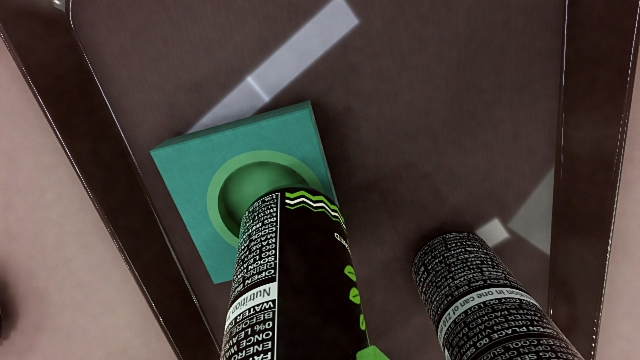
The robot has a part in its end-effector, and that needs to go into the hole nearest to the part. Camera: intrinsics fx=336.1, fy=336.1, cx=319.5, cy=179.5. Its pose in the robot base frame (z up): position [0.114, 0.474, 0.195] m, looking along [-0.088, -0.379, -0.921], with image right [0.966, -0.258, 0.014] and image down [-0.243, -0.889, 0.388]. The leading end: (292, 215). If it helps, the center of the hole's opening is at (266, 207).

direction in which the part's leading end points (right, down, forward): [-0.08, -0.59, 0.81]
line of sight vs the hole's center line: 29°
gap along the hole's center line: 8 mm
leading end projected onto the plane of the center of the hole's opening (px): (293, 208)
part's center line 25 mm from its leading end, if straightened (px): (289, 240)
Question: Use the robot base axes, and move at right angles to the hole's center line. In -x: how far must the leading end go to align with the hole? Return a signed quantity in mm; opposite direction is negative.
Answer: 14
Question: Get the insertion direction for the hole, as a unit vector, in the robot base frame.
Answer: [0.00, 0.00, -1.00]
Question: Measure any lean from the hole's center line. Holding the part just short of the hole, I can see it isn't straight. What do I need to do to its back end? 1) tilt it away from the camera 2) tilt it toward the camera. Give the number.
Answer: 2
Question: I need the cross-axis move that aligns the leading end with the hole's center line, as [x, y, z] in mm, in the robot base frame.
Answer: [-14.3, 4.5, 0.0]
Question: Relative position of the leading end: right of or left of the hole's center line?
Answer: right
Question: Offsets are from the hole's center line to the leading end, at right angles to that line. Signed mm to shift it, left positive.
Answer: 15 mm
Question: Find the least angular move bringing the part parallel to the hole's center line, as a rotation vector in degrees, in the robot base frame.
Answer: [-14, -1, 0]
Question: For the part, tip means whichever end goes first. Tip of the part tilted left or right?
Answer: Left
